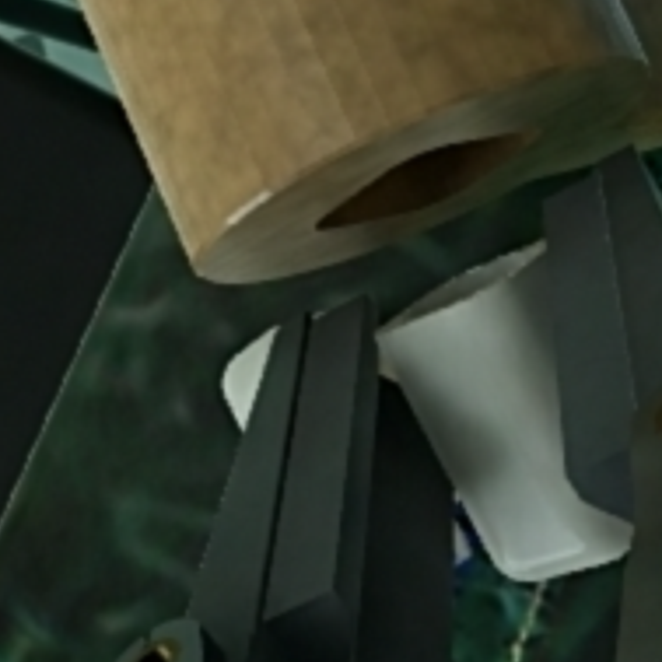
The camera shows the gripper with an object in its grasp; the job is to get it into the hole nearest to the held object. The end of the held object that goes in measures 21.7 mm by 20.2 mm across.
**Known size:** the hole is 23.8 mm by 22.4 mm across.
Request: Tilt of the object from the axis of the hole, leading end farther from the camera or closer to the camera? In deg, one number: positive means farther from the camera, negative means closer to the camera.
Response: -15

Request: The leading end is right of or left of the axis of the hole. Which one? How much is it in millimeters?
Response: left, 0.6 mm

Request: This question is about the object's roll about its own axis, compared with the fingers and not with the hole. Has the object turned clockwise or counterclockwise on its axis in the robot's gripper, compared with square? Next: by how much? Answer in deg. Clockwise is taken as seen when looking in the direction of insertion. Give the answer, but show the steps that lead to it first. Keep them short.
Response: Across its leading end, its midline runs from [406, 309] to [534, 254]
Square in the fingers, that would run from [393, 319] to [544, 245]
So it's rolled about 22° counterclockwise
Answer: counterclockwise, 22°

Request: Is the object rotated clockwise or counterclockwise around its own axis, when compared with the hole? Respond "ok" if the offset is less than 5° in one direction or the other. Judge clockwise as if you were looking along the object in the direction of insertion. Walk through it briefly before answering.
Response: Across its leading end, its midline runs from [406, 309] to [534, 254]
Matched to the hole, that would run from [412, 305] to [528, 258]
So it's rolled about 7° clockwise
Answer: clockwise

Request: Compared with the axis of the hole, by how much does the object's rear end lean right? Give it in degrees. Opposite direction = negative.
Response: 4

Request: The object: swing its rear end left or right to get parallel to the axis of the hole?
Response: left

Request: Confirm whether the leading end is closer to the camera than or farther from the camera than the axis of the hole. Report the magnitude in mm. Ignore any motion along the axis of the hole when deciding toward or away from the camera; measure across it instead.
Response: farther, 4.9 mm

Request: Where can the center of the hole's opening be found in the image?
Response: [428, 180]

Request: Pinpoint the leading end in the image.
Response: [468, 282]

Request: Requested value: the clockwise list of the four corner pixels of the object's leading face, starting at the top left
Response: [357, 344], [450, 277], [575, 223], [488, 288]

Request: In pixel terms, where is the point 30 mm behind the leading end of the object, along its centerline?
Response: [585, 504]

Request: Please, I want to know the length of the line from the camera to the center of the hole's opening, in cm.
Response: 19.4 cm

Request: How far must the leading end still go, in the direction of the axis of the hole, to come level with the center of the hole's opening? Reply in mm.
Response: 11.9 mm

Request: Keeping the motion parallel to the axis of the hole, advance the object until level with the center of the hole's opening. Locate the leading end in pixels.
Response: [427, 190]
